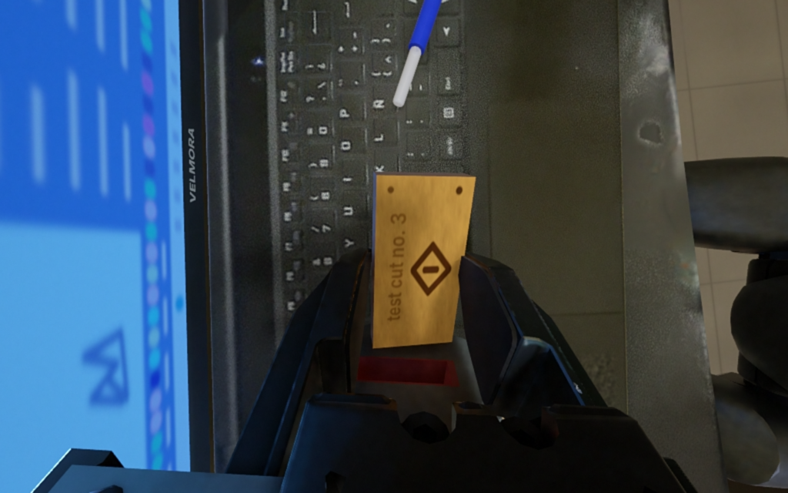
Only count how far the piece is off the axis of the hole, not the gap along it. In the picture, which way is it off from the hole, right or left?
right

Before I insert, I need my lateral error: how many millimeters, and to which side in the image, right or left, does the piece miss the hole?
2.1 mm, right

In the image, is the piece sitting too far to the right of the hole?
Yes

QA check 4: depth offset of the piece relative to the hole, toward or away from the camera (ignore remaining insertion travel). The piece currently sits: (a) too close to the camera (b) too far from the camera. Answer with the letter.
b

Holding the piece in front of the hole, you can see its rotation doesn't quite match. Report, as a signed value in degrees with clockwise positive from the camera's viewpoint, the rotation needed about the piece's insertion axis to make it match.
+11 degrees

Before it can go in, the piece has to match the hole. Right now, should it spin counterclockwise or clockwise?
clockwise

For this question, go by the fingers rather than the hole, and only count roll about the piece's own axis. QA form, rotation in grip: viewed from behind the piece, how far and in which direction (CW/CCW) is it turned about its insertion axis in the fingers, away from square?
11° CCW

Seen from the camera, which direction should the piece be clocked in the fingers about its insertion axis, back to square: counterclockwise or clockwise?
clockwise
